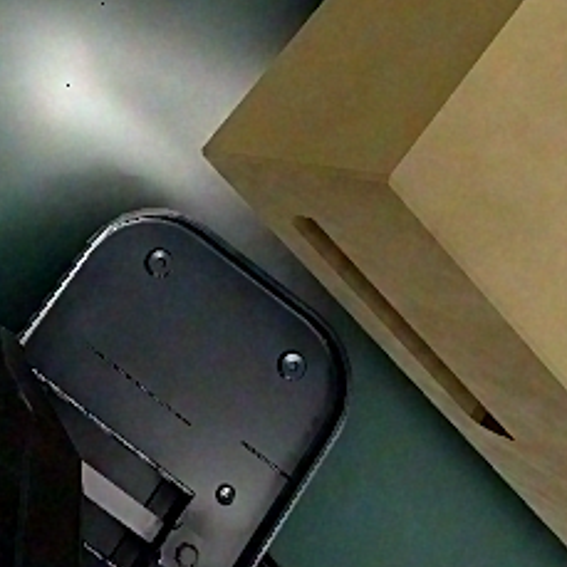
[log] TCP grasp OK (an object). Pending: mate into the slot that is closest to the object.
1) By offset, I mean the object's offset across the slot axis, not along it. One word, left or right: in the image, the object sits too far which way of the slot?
left
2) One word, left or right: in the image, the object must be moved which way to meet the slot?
right
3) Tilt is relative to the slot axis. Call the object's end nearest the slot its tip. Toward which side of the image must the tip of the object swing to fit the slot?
Right
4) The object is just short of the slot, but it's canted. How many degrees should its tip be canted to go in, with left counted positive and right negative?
-3°
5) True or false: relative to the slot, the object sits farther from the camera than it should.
True
